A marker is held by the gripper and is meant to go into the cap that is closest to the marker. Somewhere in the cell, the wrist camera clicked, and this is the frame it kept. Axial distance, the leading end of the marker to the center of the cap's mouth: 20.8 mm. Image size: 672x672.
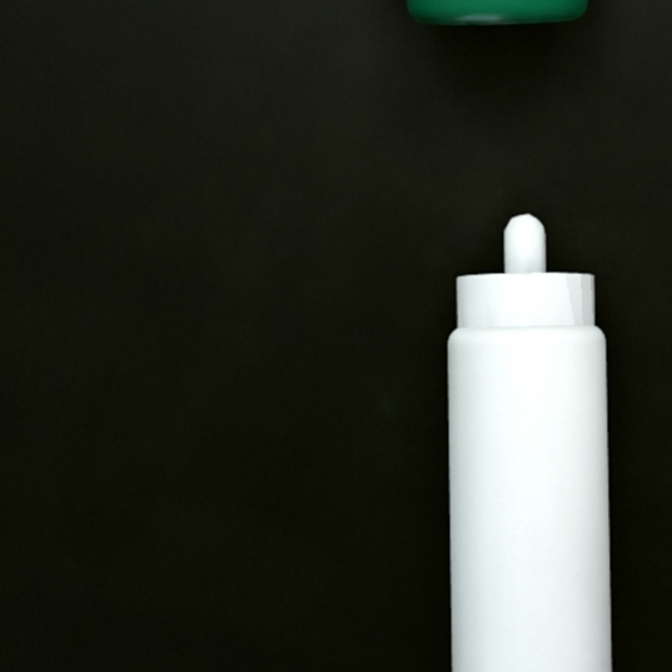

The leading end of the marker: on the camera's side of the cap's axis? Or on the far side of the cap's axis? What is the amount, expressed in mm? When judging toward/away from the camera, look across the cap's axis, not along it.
Can't tell exactly from this view: probably between 10.0 mm to the camera's side and 6.0 mm to the far side. I'd look again from closer, or from another side.

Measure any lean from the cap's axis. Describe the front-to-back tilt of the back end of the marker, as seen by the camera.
Leaning toward the camera

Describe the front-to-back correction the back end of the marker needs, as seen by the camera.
Leaning away from the camera

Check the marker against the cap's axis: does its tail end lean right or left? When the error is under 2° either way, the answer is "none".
none

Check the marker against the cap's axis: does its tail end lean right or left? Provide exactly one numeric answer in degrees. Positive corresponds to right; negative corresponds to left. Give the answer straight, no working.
-1

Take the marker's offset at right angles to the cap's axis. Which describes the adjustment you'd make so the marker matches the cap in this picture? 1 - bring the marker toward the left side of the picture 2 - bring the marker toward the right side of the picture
1

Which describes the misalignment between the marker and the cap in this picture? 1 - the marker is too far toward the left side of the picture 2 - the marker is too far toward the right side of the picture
2

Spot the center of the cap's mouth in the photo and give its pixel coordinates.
(498, 20)

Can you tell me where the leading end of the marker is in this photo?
(524, 214)

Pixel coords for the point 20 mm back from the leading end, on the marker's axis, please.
(527, 399)

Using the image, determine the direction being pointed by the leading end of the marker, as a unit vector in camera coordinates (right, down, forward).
[-0.02, -1.00, 0.05]

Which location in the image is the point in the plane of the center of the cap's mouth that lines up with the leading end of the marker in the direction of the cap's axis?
(519, 19)

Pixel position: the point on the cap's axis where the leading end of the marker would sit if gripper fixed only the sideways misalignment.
(503, 215)

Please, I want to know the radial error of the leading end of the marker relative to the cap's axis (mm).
2.3
